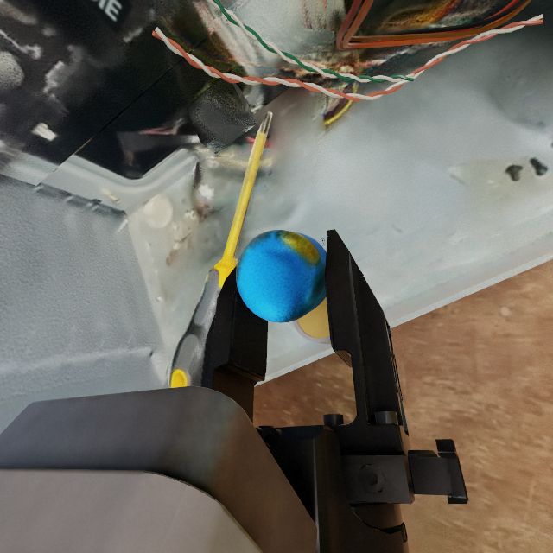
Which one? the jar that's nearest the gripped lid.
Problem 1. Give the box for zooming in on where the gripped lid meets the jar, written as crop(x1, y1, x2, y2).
crop(200, 170, 430, 400)
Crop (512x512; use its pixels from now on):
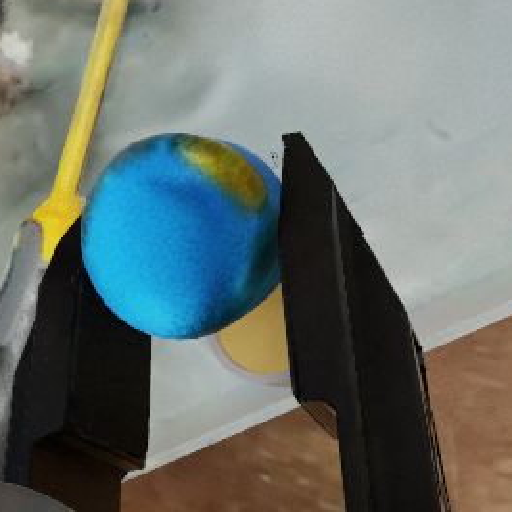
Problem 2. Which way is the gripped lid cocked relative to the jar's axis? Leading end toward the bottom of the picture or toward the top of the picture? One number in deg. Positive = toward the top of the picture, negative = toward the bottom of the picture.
+9
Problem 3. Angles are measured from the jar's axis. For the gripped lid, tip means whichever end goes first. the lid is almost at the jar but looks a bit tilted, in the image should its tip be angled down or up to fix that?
its tip should be angled down.
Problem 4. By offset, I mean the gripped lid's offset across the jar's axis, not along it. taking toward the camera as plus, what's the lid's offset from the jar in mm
-3.7 mm
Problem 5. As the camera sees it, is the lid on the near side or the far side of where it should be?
the far side
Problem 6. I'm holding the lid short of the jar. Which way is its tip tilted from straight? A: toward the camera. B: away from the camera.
B
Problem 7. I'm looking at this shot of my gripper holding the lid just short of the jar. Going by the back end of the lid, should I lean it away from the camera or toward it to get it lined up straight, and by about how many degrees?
Away from the camera, 3°
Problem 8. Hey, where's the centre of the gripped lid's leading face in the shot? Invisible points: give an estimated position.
[204, 230]
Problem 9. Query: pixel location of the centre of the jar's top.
[261, 321]
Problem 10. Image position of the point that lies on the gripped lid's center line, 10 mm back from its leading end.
[186, 234]
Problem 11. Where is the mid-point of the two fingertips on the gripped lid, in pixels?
[203, 161]
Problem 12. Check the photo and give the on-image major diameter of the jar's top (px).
125 px
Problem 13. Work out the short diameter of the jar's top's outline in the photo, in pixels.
117 px
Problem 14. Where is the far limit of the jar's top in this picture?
[204, 312]
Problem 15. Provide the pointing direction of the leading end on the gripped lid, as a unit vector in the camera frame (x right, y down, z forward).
[0.35, -0.07, 0.94]
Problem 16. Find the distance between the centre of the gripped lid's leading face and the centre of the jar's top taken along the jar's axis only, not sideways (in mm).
33.0 mm
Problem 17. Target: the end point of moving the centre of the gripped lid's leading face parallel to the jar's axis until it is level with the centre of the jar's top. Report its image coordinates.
[255, 245]
